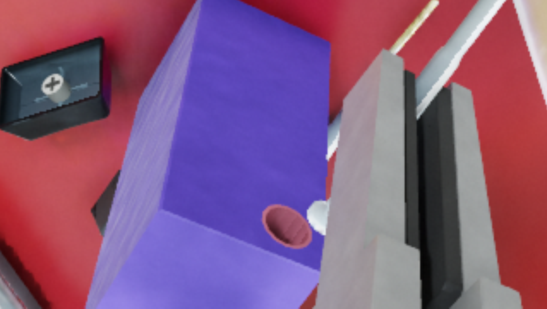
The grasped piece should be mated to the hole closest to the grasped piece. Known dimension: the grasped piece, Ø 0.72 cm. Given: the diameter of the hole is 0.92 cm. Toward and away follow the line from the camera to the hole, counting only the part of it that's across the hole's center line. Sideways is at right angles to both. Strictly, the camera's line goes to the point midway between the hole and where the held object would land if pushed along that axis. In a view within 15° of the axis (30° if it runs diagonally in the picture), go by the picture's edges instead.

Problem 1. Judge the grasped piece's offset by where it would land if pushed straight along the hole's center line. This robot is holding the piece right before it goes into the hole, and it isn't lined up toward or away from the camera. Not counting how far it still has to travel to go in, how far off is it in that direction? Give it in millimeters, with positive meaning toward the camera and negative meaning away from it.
+3.7 mm

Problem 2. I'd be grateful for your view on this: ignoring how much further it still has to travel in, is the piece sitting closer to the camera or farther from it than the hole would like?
closer

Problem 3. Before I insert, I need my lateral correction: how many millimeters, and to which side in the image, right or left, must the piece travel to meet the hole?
4.9 mm, left
